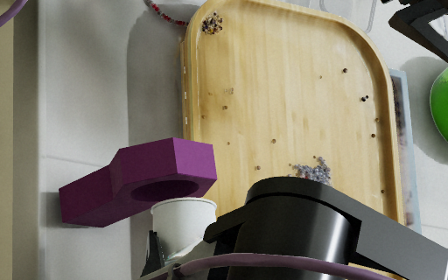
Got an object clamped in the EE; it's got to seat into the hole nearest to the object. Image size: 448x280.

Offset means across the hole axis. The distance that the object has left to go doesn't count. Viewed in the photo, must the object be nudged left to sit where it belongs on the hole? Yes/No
Yes
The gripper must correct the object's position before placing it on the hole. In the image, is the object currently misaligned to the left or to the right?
To the right
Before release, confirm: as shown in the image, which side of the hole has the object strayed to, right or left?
Right
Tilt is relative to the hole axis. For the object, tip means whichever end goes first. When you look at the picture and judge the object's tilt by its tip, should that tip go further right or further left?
The tip should go further left.
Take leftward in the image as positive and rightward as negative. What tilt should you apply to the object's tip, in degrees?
4°
